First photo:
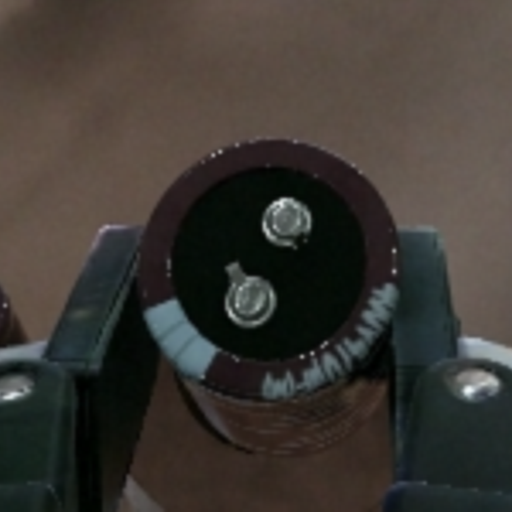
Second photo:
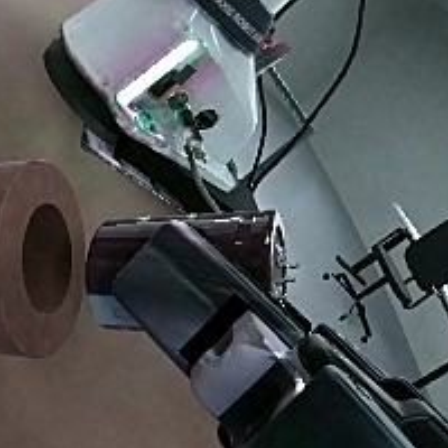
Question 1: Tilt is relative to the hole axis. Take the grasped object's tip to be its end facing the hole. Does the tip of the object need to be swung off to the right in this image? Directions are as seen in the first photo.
No.

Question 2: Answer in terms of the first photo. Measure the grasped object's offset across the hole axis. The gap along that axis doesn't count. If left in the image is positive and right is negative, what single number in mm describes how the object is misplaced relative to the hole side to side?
-1.3 mm

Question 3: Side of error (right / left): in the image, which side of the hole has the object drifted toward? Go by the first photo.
Right

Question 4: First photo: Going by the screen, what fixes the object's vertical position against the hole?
Bring it higher
